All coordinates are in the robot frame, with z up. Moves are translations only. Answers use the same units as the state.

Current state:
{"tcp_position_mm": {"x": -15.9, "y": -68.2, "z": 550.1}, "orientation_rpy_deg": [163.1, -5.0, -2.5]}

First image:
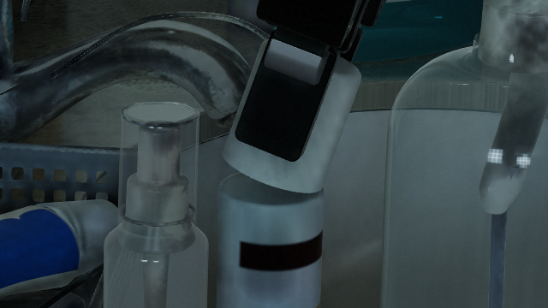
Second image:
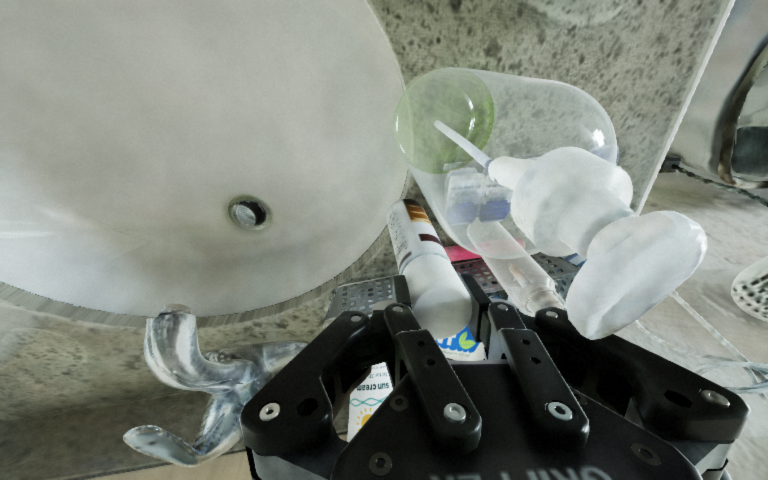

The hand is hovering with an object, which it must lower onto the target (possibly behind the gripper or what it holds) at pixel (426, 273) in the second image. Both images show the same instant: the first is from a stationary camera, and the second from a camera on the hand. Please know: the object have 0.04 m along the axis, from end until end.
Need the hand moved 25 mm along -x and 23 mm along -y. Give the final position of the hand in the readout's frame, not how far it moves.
{"x": -40.9, "y": -91.2, "z": 550.1}
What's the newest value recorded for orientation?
[163.1, -5.0, -2.5]
